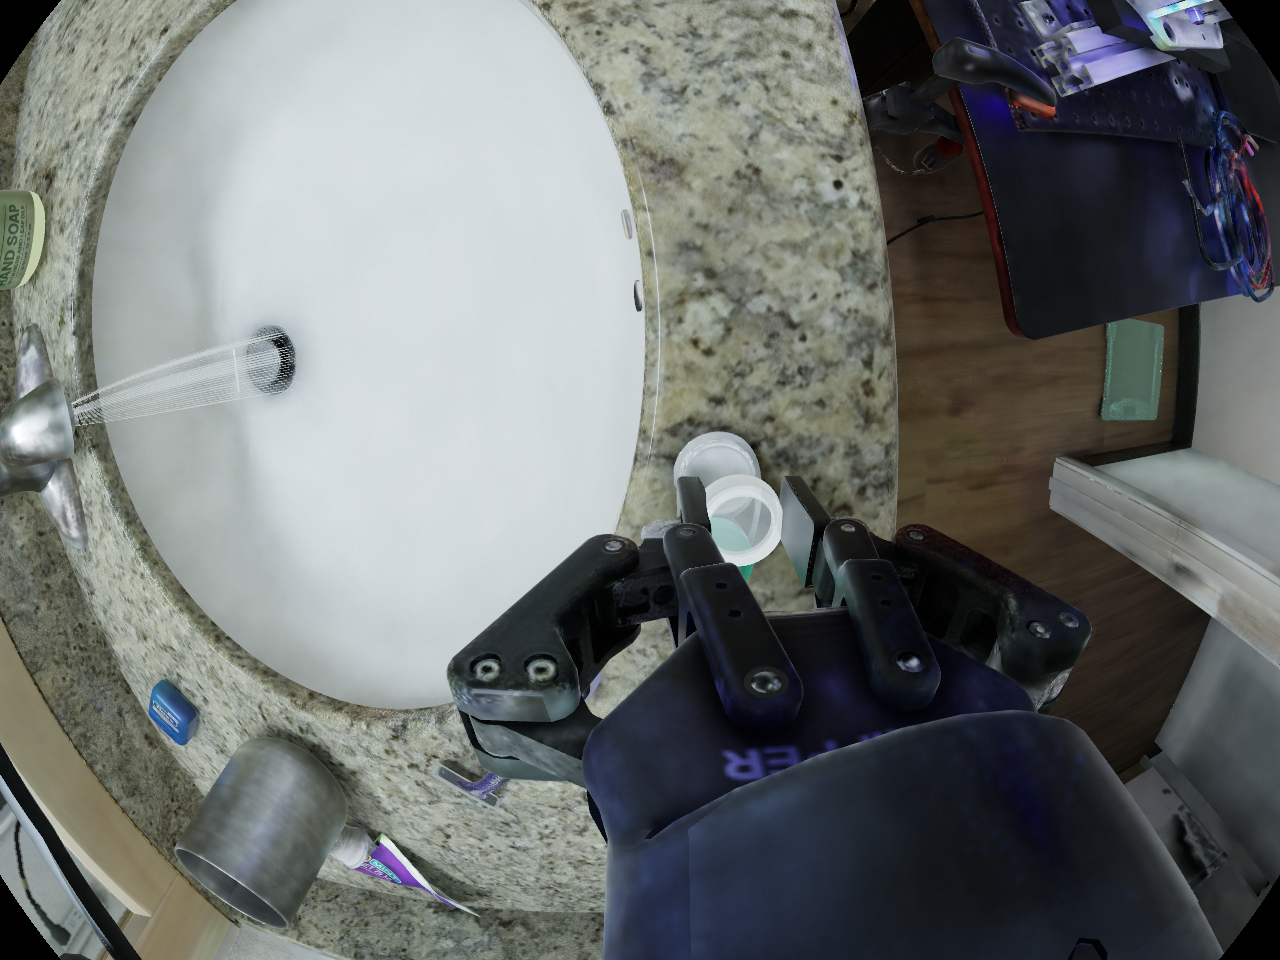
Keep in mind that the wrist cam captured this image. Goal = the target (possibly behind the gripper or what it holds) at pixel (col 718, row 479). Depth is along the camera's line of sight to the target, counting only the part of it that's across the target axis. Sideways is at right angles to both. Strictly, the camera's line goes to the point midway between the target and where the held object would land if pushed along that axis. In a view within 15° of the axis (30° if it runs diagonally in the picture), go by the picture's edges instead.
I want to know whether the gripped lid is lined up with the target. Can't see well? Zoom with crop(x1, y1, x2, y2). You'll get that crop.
crop(600, 360, 850, 610)
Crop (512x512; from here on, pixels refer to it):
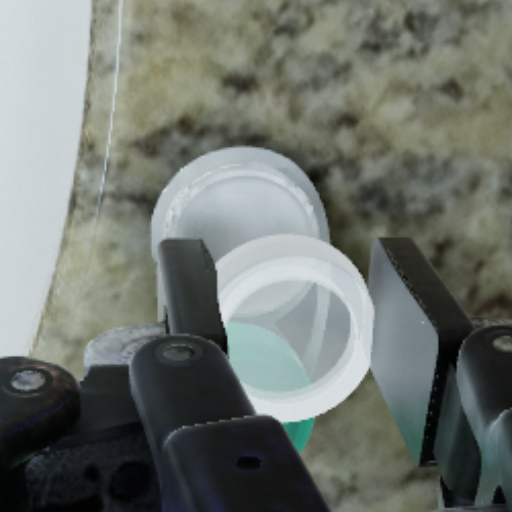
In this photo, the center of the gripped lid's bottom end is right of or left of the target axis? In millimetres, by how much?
right, 0.3 mm
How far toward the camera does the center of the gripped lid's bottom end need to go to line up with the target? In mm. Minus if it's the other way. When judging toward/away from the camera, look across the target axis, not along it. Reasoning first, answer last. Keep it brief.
Leading end at (280, 322), target at (243, 245)
Gap along the axis ≈ 6.5 mm
Pushed straight on, it lands at (274, 308)
Its miss has a component of 70.3 px away from the camera
Scale that way ≈ 5.33 px/mm
Offset = 70.3 / 5.33 = 13.2 mm
Answer: +13.2
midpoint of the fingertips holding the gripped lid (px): (285, 287)
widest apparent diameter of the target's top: 157 px
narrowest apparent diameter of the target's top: 146 px
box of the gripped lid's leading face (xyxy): [188, 234, 370, 405]
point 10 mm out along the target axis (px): (252, 264)
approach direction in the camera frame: [0.00, -0.31, 0.95]
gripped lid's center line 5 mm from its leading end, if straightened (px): (285, 333)
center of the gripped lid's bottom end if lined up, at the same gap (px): (249, 257)
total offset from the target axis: 13.2 mm
